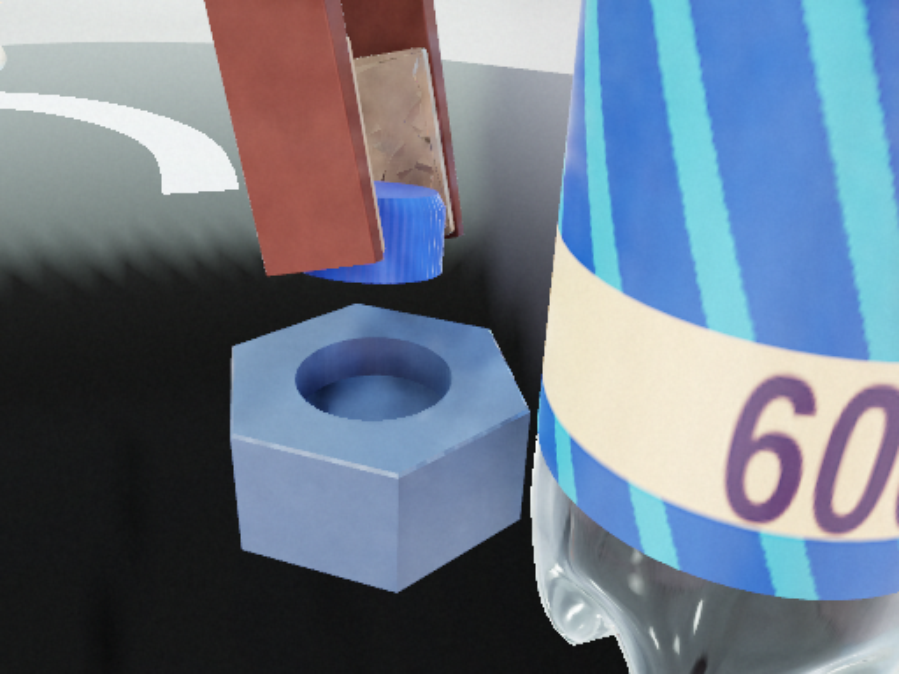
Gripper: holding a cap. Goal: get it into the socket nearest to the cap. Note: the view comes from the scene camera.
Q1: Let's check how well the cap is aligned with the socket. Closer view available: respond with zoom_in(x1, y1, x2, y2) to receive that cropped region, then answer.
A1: zoom_in(240, 110, 580, 450)
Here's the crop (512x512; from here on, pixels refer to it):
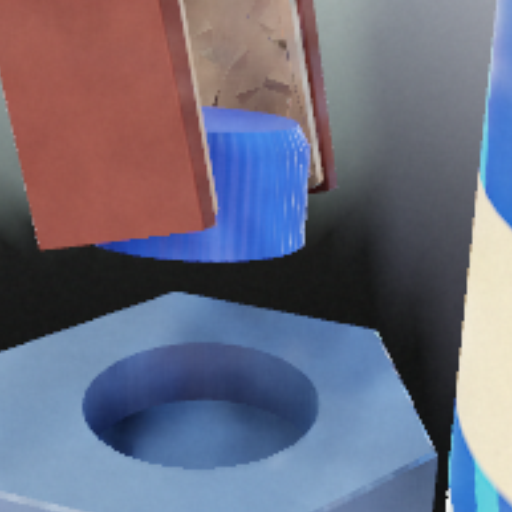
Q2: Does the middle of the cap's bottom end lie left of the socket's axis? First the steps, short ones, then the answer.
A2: Bottom at [191, 236], socket at [201, 400]
Gap along the axis ≈ 16.7 mm
Pushed straight in, it lands at [192, 343]
Its miss has a component of 8.5 px left
Scale that way ≈ 7.34 px/mm
Offset = 8.5 / 7.34 = 1.2 mm
So: Yes
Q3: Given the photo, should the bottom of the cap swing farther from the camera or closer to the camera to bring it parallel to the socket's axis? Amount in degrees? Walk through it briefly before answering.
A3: If it were straight, the cap would be seen about 65° from end-on
It's seen about 78° from end-on
Its rear end leans 78 - 65 = 13° farther from the camera, so its bottom points closer to the camera
So: 13° farther
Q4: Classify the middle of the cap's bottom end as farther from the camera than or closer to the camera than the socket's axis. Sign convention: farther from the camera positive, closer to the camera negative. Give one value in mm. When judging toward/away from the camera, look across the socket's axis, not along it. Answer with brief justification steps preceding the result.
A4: Bottom at [191, 236], socket at [201, 400]
Gap along the axis ≈ 16.7 mm
Pushed straight in, it lands at [192, 343]
Its miss has a component of 57.6 px farther from the camera
Scale that way ≈ 3.75 px/mm
Offset = 57.6 / 3.75 = 15.4 mm
So: 15.4
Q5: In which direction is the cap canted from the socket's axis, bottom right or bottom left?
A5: Left
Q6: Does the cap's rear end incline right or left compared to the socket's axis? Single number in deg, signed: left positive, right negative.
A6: -3
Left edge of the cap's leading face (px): [78, 230]
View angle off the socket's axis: 58°
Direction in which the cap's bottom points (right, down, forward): [-0.07, 0.96, 0.27]
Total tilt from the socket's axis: 14°
